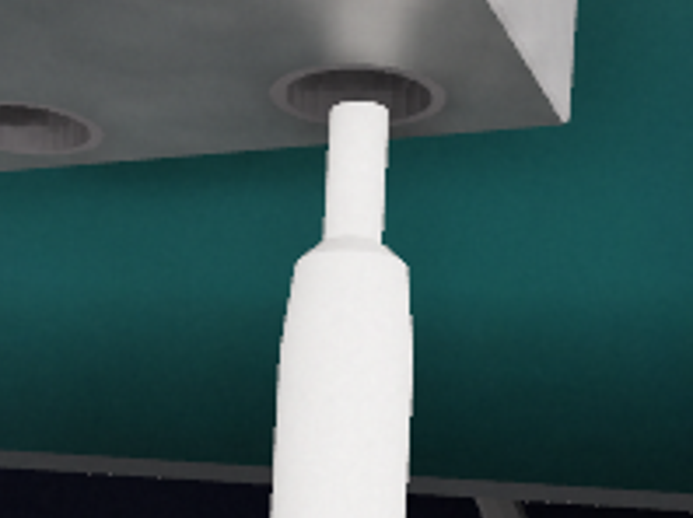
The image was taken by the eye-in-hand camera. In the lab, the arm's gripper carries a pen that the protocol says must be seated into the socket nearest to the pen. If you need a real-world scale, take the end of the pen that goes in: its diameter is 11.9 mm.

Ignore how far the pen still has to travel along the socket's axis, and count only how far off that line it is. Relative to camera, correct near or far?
Far

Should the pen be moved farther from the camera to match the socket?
Yes

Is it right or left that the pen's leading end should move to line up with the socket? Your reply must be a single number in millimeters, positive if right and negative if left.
-0.2
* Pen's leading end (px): [359, 111]
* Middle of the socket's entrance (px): [357, 97]
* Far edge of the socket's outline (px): [356, 122]
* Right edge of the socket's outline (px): [432, 99]
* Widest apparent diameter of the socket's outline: 149 px
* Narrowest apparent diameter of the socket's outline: 54 px
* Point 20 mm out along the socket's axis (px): [344, 314]
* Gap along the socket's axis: 2.1 mm
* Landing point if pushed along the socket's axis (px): [360, 89]
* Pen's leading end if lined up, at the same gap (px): [356, 119]
